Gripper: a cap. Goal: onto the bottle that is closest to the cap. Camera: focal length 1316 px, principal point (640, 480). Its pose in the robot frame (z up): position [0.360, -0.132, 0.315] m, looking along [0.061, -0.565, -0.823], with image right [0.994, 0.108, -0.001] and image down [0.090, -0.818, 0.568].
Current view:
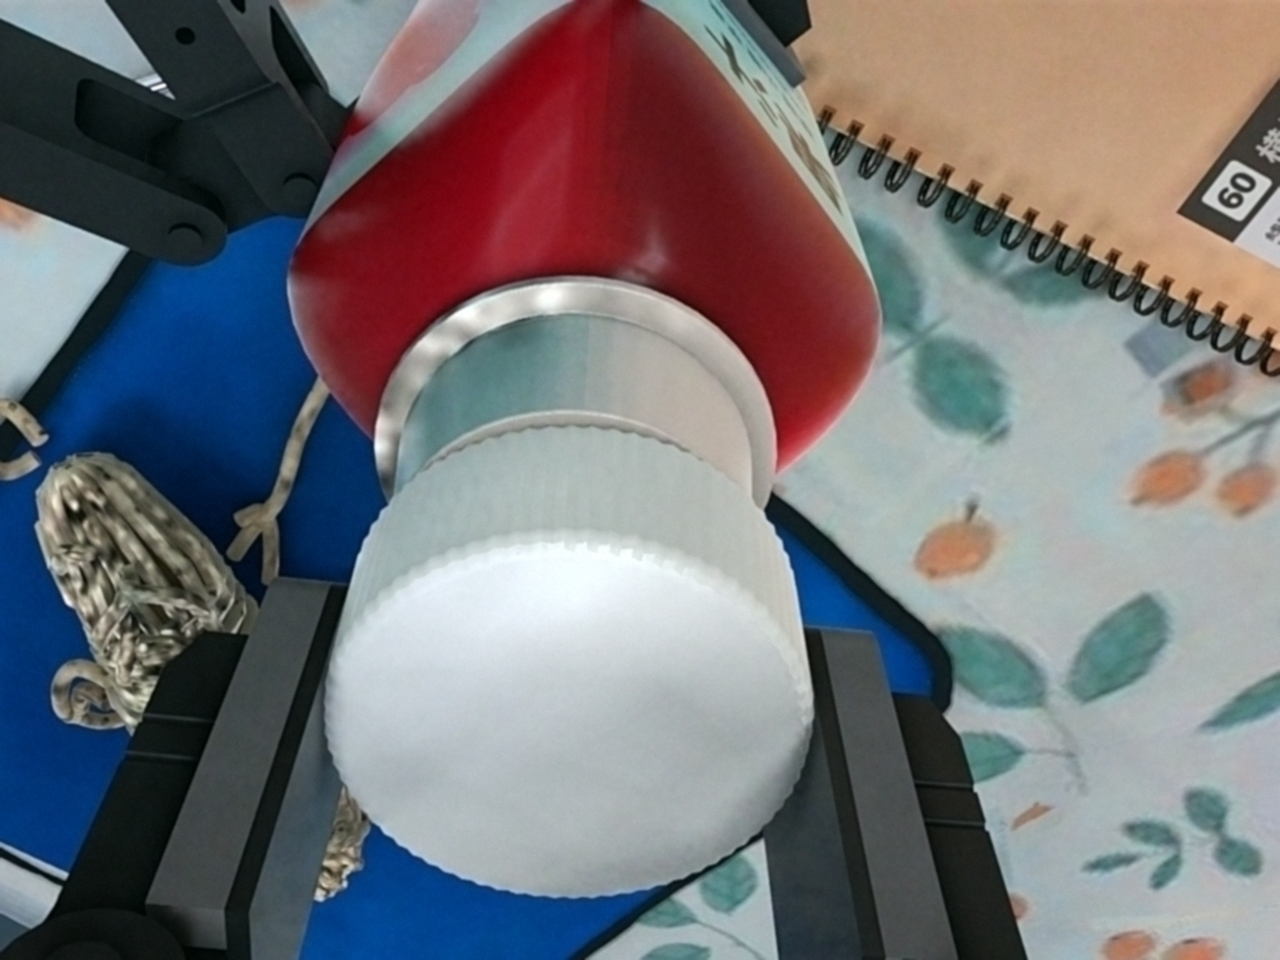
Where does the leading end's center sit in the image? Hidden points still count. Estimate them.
(575, 614)
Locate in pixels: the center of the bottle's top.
(570, 565)
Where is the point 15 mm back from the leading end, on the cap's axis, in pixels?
(569, 727)
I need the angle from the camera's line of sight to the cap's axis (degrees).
38.6°
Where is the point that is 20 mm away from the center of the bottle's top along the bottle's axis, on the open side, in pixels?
(558, 723)
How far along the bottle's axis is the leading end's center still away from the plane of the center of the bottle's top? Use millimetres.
1 mm
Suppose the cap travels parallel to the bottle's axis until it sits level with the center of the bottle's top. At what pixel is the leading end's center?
(575, 606)
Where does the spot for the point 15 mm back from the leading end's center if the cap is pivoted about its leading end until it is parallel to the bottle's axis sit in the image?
(567, 732)
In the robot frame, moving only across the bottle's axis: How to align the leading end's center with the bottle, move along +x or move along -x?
-x
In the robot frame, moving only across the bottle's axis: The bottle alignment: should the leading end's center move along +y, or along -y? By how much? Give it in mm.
+y, 5 mm
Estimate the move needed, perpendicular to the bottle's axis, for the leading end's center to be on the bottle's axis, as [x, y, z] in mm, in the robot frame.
[-0.9, 4.9, 0.0]
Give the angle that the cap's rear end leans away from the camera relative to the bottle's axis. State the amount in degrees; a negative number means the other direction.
-1.9
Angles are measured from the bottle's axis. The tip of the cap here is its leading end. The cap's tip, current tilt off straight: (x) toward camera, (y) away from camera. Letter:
y
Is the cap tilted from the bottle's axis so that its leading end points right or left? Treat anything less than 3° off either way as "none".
none
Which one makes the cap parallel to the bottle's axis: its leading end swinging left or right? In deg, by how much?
Right, 0.5°
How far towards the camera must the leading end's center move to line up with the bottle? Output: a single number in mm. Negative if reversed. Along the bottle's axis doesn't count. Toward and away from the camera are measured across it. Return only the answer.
5
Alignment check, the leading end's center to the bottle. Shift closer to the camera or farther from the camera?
Closer
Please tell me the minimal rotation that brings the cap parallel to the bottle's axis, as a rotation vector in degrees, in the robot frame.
[2, 0, 0]
